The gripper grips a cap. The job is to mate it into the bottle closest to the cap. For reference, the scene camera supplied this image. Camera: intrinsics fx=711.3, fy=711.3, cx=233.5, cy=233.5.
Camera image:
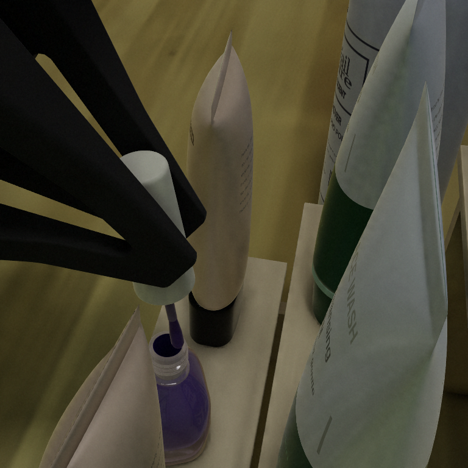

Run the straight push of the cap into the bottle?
Not yet. Tilt the cap's rear end 7° right and 2° towards the camera, pivoting on its leading end. Shift the cap 3.4 mm left and 4.7 mm away from the camera. Then guide it straight in.
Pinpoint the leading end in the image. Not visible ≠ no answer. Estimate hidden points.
(178, 345)
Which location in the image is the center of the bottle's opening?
(167, 344)
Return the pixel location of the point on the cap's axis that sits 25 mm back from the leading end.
(166, 289)
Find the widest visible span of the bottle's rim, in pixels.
29
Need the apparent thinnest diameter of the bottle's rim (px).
23
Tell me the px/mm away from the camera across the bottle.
2.6
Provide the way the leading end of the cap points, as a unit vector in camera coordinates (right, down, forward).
[0.09, 0.73, 0.67]
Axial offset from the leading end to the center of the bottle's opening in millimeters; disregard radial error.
6.0 mm
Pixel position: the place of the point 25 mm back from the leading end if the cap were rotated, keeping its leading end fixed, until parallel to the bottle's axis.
(176, 291)
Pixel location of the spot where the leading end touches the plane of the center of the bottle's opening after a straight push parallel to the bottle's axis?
(178, 356)
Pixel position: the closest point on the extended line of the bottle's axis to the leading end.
(167, 333)
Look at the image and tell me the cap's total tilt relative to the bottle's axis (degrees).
7
